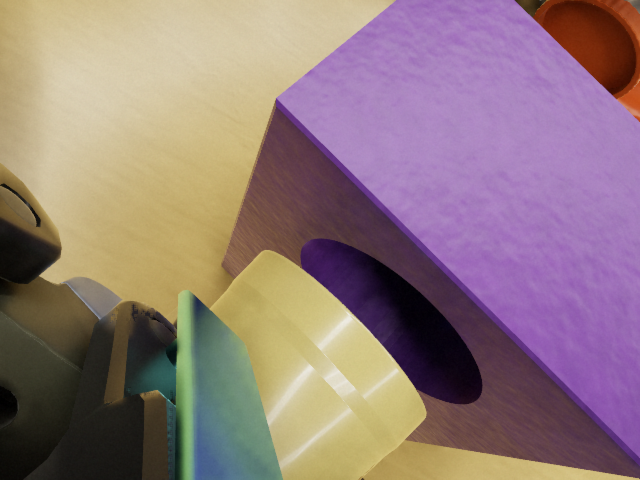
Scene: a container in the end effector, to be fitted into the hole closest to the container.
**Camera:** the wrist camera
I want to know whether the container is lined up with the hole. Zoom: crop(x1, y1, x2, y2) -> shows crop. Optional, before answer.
crop(160, 90, 550, 480)
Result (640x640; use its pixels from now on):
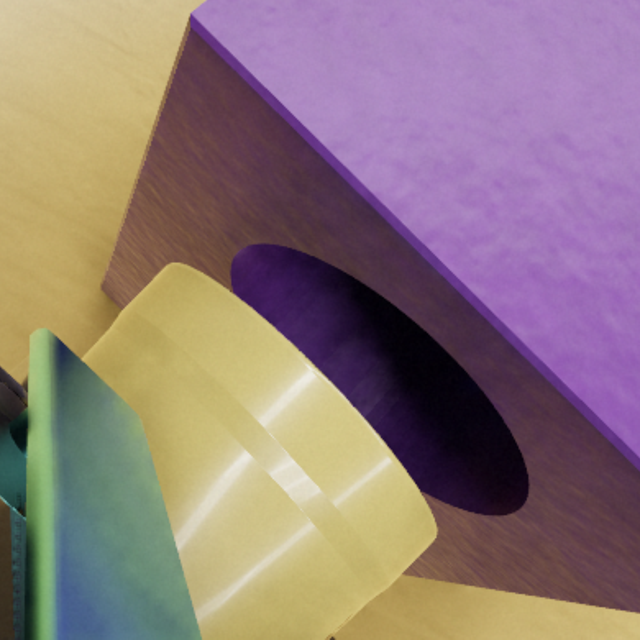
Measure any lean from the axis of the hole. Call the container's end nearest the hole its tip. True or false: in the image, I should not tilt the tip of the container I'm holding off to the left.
False
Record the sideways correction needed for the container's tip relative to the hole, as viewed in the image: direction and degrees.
Left, 3°
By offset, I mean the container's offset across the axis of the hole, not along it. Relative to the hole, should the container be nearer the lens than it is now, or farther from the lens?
Farther
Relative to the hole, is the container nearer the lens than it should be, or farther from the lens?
Nearer
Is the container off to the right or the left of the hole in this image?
The left
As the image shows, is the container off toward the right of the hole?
No
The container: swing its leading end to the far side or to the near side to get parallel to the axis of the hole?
Far side
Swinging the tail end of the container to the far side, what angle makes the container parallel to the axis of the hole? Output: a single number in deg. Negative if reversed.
-6
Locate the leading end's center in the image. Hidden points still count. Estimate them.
(295, 400)
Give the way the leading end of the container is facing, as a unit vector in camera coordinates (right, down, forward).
[0.71, -0.66, 0.25]
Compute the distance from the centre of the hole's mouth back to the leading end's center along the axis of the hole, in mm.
9.9
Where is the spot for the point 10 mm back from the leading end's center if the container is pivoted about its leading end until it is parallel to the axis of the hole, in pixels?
(239, 461)
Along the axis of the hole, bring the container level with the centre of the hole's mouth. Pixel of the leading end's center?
(346, 344)
